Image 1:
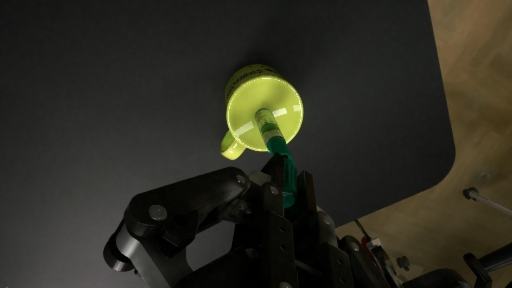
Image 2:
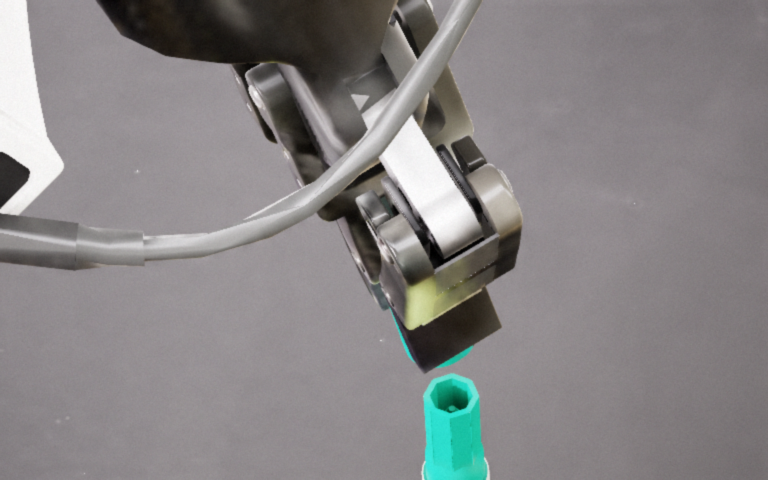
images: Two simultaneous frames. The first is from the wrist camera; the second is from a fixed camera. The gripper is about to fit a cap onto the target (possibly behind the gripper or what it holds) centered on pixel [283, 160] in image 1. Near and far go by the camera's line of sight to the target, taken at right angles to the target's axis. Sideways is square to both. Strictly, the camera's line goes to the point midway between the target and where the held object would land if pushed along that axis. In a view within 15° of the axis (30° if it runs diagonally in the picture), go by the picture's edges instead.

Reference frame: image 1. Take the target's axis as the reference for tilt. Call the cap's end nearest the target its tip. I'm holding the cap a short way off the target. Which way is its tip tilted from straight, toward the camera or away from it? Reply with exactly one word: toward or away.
toward
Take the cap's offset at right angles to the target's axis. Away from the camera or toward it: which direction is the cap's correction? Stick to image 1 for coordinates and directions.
Away from the camera.
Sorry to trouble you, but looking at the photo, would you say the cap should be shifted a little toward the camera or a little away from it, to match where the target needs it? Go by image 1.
away
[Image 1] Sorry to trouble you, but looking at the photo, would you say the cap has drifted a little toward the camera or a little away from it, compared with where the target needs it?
toward
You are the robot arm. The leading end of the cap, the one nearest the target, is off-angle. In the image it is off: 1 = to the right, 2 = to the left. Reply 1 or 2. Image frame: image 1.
1
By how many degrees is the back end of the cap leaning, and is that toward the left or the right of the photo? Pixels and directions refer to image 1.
12°, toward the left.
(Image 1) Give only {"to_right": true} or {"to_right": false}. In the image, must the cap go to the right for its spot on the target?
{"to_right": true}
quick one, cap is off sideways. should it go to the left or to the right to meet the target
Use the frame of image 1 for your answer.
to the right
